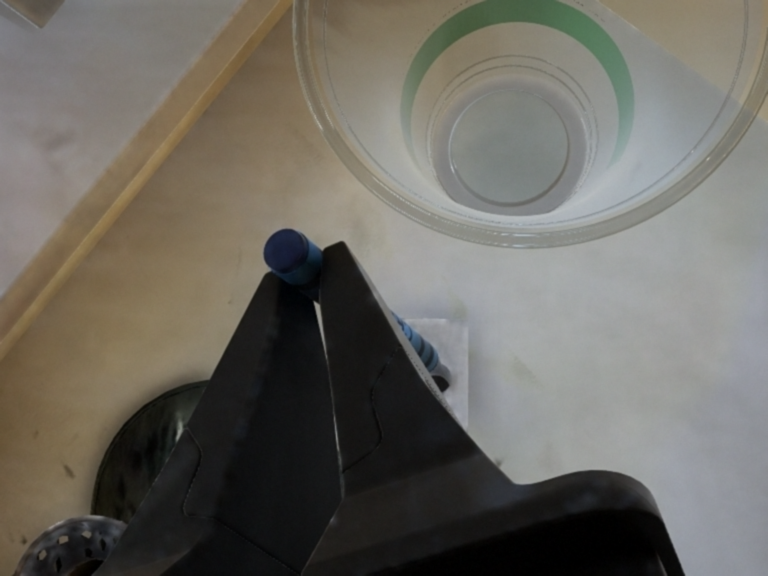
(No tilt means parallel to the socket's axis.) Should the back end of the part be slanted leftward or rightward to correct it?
It should be slanted rightward.
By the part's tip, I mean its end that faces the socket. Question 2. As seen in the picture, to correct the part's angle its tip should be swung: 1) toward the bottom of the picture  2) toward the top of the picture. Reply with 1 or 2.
1
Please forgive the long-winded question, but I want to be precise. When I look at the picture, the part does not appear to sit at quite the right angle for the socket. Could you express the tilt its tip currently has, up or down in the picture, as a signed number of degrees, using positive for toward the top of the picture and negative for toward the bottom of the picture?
+2°
